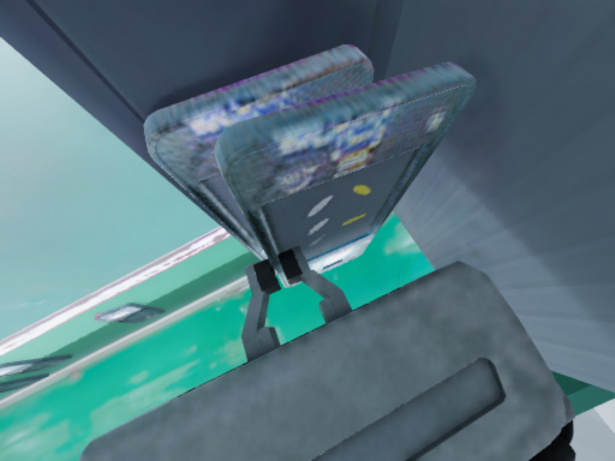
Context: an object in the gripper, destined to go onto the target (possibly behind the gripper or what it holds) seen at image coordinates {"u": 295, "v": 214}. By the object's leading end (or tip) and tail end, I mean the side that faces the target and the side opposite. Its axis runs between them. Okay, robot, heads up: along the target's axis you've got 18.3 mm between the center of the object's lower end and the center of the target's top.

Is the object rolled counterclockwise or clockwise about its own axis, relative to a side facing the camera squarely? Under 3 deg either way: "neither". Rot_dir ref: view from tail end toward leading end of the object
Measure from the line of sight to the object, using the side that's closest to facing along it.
clockwise
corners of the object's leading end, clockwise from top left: [200, 129], [466, 53], [355, 247], [282, 279]

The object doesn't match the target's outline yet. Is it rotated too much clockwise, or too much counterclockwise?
It's rotated too much clockwise.

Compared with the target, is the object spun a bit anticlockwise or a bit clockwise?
clockwise
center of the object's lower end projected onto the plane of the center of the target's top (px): [315, 203]

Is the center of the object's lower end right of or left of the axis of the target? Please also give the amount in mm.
right, 16 mm

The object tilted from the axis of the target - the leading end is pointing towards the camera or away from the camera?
away

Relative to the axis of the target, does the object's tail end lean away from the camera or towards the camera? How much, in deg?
towards, 2 deg
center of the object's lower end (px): [326, 225]
